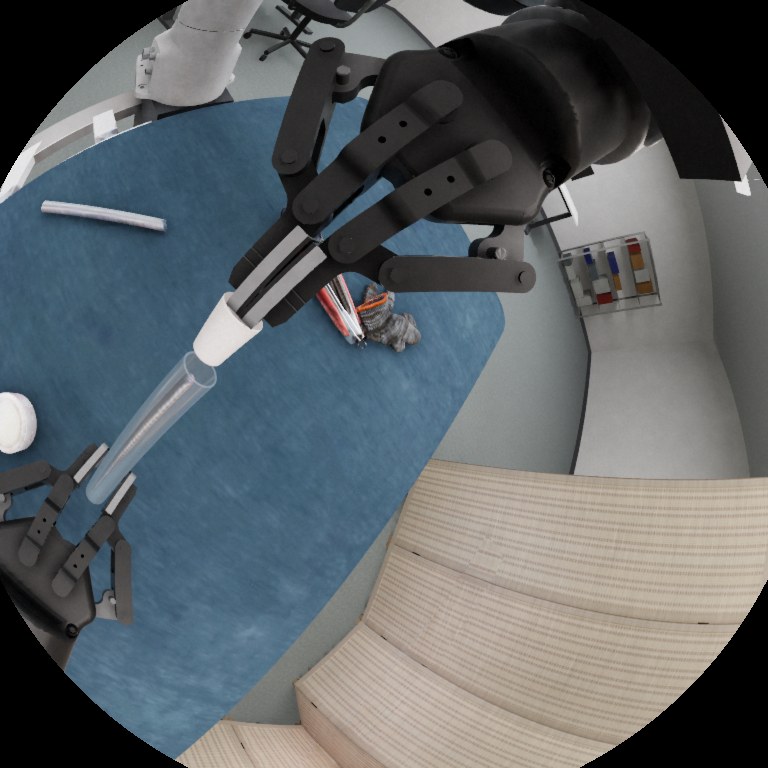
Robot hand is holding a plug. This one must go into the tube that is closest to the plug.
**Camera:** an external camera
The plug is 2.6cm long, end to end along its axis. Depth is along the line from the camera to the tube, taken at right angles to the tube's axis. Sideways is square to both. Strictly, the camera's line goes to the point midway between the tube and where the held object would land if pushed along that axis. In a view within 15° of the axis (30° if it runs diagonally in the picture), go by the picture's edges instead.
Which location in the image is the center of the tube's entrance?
(201, 368)
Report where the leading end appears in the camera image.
(206, 353)
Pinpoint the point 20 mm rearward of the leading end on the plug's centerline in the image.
(234, 320)
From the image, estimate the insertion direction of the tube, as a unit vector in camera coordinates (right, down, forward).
[-0.83, 0.53, 0.18]
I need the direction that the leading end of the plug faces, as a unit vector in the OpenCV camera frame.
[-0.78, 0.59, 0.20]
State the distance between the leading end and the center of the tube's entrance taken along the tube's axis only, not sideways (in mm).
17.0 mm
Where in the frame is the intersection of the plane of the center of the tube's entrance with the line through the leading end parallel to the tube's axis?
(185, 375)
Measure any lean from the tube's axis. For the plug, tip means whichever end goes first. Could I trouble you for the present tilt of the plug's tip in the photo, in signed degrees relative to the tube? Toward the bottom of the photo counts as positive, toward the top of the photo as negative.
+4.9°
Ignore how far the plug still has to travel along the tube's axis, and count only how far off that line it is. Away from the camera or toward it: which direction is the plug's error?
Toward the camera.
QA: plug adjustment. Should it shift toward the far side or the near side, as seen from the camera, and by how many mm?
Far side, 12.1 mm
